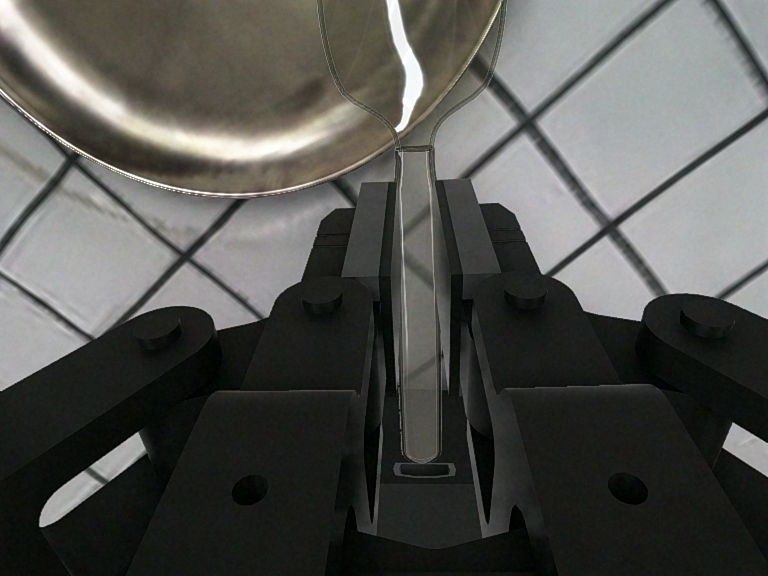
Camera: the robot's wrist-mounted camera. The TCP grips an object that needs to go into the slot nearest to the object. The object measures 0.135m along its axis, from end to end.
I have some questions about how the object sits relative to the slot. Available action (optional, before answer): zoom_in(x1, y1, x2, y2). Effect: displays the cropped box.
zoom_in(350, 300, 540, 490)
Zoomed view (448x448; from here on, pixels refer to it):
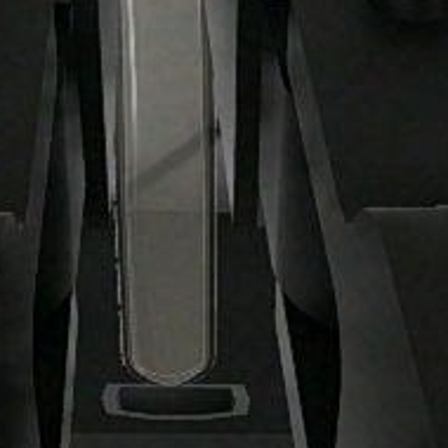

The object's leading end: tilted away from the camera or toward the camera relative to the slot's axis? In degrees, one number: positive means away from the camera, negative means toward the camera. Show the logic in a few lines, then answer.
If it were straight, the object would be seen about 46° from end-on
It's seen about 42° from end-on
Its tail end leans 46 - 42 = 4° toward the camera, so its leading end points away from the camera
=> 4

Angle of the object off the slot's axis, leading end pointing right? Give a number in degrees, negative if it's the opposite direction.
1

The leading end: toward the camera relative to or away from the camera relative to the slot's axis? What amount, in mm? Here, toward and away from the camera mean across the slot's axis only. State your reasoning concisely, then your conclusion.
Leading end at [169, 385], slot at [175, 401]
Gap along the axis ≈ 0.5 mm
Pushed straight in, it lands at [169, 389]
Its miss has a component of 11.6 px away from the camera
Scale that way ≈ 6.47 px/mm
Offset = 11.6 / 6.47 = 1.8 mm
=> away, 1.8 mm

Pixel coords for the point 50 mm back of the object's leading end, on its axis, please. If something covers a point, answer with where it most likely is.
[158, 14]

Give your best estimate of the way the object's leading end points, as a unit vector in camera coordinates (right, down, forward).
[0.06, 0.86, 0.50]

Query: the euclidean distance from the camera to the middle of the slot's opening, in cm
15.0 cm
